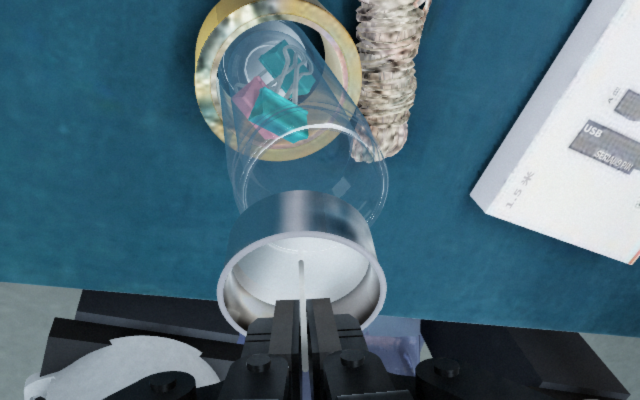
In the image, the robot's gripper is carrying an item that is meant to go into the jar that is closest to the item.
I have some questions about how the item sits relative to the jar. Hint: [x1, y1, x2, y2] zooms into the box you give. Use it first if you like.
[60, 20, 440, 400]
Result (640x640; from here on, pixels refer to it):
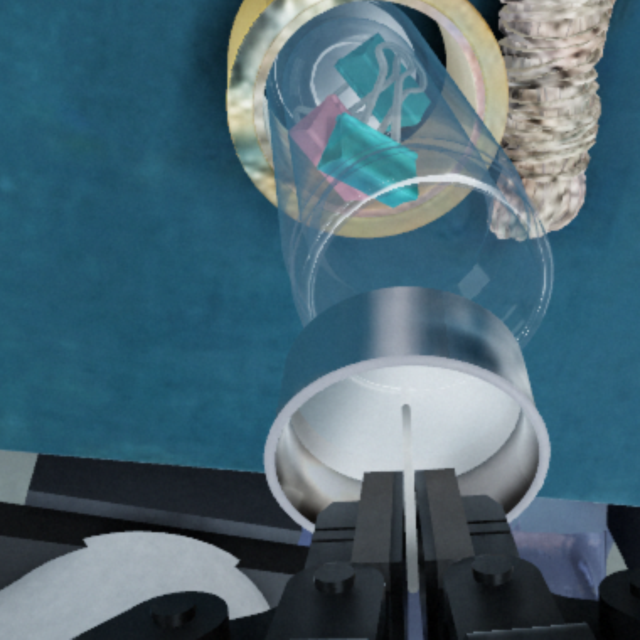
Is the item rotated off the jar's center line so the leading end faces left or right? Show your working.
Leading end at [405, 383]
30 mm back along its center line: [409, 502]
If it were straight, that would be at [433, 485]
The difference has a component of 28.3 px left
At about 5.92 px/mm, that's 28.3 / 5.92 = 4.8 mm
Its back end leans asin(4.8 / 30) = 9° that way, so its leading end points right
Answer: right
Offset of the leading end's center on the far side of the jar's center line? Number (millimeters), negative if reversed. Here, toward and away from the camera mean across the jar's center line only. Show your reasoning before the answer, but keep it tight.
Leading end at [405, 383], jar at [429, 292]
Gap along the axis ≈ 38.3 mm
Pushed straight in, it lands at [378, 289]
Its miss has a component of 19.1 px towards the camera
Scale that way ≈ 3.68 px/mm
Offset = 19.1 / 3.68 = 5.2 mm
Answer: -5.2
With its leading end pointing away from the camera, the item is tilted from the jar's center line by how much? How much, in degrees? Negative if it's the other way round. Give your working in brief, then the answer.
Leading end at [405, 383]
30 mm back along its center line: [409, 502]
If it were straight, that would be at [433, 485]
The difference has a component of 10.8 px away from the camera
At about 4.4 px/mm, that's 10.8 / 4.4 = 2.5 mm
Its back end leans asin(2.5 / 30) = 5° that way, so its leading end points towards the camera
Answer: -5
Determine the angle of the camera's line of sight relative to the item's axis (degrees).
42
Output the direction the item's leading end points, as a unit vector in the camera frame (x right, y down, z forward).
[-0.06, -0.60, 0.79]
